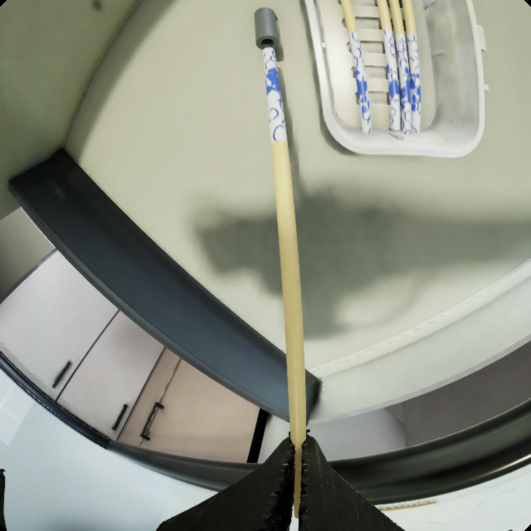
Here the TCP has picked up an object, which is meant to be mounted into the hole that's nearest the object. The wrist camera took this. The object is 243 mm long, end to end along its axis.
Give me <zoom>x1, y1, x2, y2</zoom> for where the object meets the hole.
<zoom>210, 20, 310, 120</zoom>
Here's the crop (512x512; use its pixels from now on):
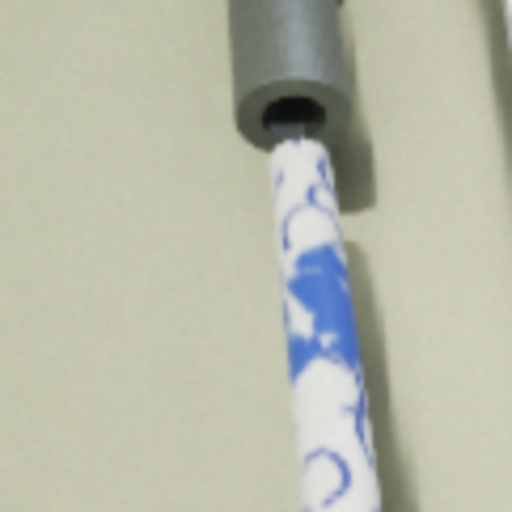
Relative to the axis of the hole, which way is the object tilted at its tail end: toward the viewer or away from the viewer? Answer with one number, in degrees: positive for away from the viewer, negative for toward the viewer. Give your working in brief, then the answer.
If it were straight, the object would be seen about 42° from end-on
It's seen about 33° from end-on
Its tail end leans 42 - 33 = 9° toward the viewer, so its leading end points away from the viewer
Answer: -9
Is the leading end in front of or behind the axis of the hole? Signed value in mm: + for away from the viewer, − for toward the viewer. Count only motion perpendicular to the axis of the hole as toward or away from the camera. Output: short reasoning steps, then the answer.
Leading end at (299, 158), hole at (293, 117)
Gap along the axis ≈ 8.6 mm
Pushed straight in, it lands at (294, 115)
Its miss has a component of 2.1 px toward the viewer
Scale that way ≈ 5.64 px/mm
Offset = 2.1 / 5.64 = 0.4 mm
Answer: -0.4
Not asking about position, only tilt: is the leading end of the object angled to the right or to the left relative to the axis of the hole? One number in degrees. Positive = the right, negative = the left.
-1
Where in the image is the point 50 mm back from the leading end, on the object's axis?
(332, 433)
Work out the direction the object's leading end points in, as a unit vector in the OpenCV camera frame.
[-0.06, -0.99, 0.15]
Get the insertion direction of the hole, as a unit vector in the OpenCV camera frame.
[-0.05, -1.00, -0.01]
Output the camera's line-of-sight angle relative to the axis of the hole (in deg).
41°
